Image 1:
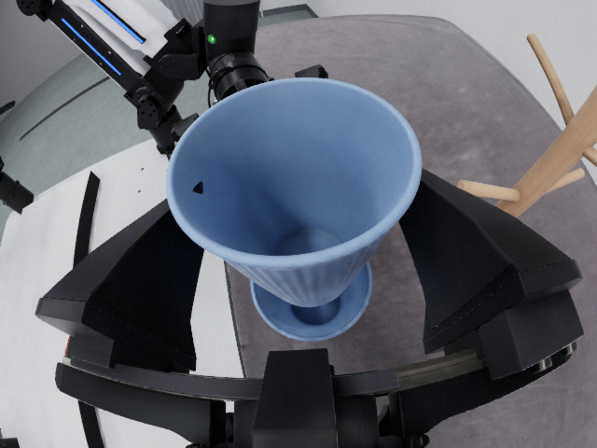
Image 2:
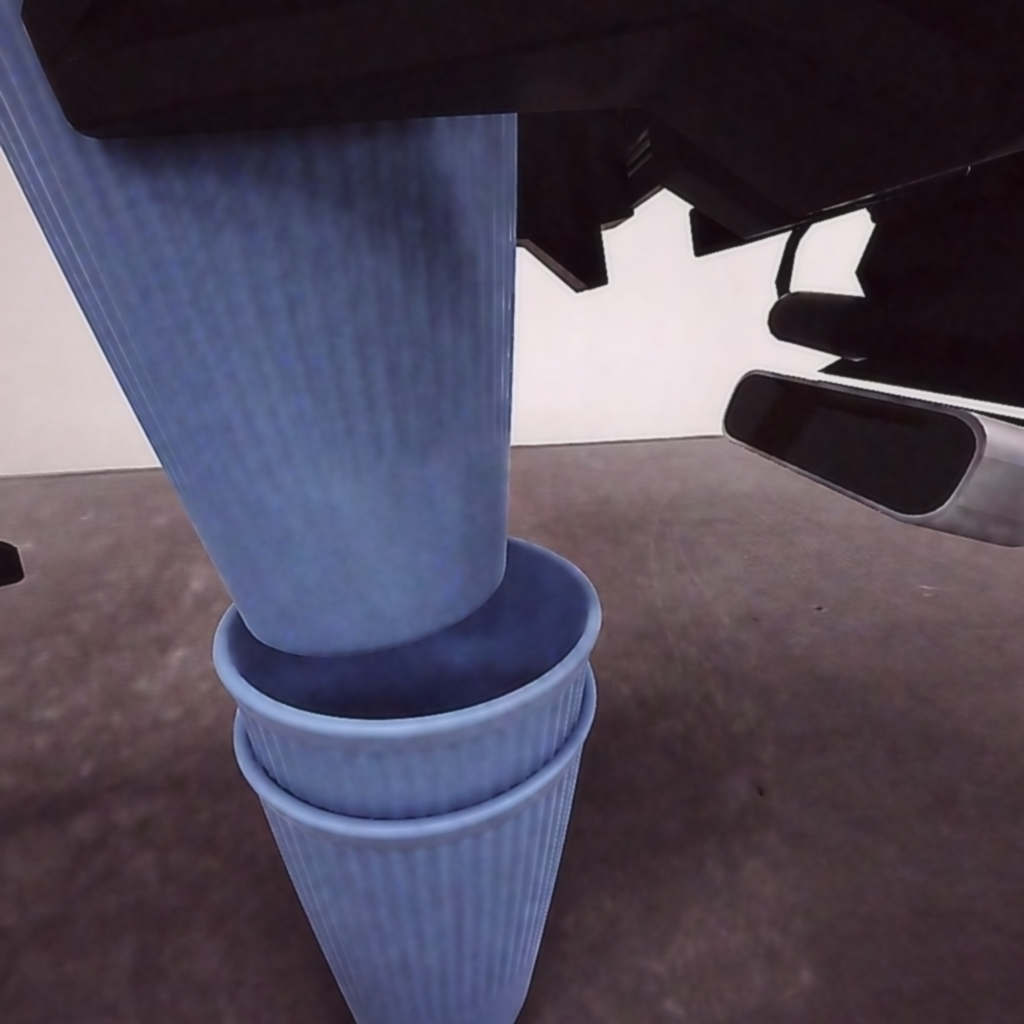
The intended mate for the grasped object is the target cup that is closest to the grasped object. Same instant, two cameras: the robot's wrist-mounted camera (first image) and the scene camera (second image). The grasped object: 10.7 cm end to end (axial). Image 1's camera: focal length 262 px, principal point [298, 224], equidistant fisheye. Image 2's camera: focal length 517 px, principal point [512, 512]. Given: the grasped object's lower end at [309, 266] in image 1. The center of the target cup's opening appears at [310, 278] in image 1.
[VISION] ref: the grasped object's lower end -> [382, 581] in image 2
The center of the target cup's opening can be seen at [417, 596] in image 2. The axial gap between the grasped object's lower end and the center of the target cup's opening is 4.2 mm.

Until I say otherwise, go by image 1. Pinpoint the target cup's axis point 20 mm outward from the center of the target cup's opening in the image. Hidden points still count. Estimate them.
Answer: [309, 271]
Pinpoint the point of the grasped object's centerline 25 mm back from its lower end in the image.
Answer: [306, 250]
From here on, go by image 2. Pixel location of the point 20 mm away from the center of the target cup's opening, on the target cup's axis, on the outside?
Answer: [412, 514]
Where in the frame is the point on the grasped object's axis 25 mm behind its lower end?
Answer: [359, 475]
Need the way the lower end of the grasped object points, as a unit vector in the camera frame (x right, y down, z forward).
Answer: [0.10, 0.93, 0.36]
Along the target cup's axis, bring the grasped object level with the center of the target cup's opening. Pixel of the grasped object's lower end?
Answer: [383, 598]
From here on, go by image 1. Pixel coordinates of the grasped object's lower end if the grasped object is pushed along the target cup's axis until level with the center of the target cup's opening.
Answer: [309, 267]
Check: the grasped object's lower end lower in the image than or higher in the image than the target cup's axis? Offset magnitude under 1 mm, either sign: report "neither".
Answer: higher
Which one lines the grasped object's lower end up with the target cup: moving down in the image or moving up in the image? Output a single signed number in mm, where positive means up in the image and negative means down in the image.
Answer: -7.6
